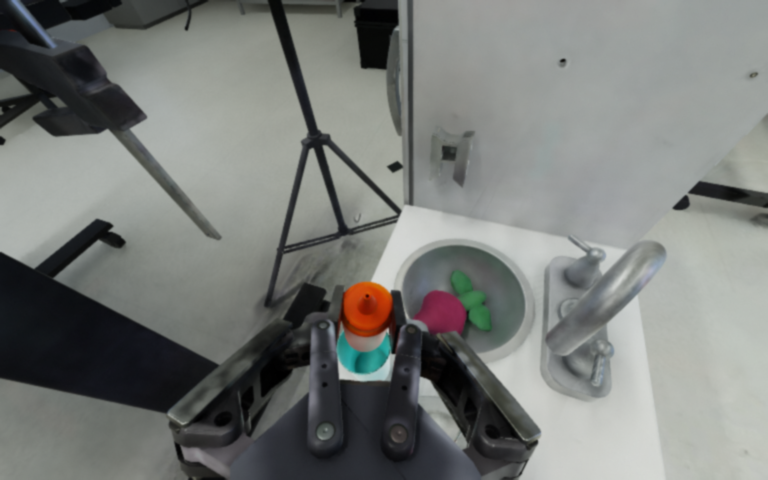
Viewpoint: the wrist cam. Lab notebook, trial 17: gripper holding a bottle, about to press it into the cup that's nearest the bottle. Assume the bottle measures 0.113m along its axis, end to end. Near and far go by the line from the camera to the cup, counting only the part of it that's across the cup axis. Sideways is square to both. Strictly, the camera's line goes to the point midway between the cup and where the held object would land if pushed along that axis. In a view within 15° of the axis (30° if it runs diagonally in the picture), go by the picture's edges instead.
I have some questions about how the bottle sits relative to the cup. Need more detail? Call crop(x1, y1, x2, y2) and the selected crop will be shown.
crop(260, 220, 450, 410)
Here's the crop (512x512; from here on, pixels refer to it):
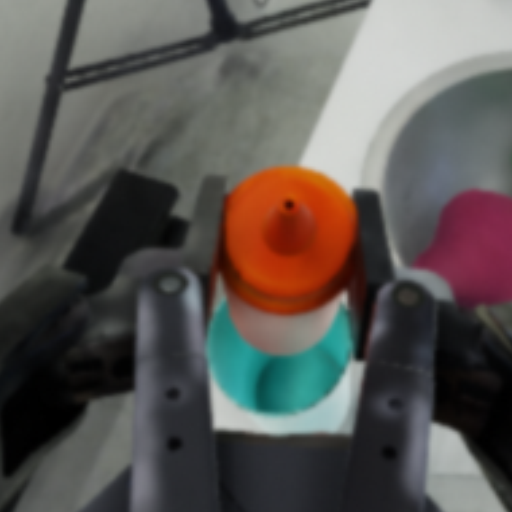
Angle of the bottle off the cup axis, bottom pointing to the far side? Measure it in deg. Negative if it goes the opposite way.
13.5
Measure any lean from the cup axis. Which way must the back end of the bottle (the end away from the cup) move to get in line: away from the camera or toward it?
Away from the camera
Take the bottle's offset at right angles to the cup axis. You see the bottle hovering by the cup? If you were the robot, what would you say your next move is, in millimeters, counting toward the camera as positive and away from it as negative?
+9 mm
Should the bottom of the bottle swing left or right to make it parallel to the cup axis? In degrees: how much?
right, 3.7°
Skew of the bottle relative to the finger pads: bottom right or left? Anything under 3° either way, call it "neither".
neither
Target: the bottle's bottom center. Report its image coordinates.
(283, 299)
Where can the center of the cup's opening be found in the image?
(279, 338)
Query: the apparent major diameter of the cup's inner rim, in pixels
146 px
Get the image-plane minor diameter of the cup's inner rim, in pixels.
136 px
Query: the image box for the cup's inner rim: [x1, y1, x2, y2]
[209, 270, 349, 412]
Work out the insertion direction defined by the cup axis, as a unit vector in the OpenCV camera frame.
[0.07, 0.61, 0.79]
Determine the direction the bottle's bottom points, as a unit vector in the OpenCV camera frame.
[-0.07, 0.45, 0.89]
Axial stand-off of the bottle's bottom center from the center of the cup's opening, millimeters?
7 mm
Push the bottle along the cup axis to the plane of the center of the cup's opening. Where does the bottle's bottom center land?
(285, 306)
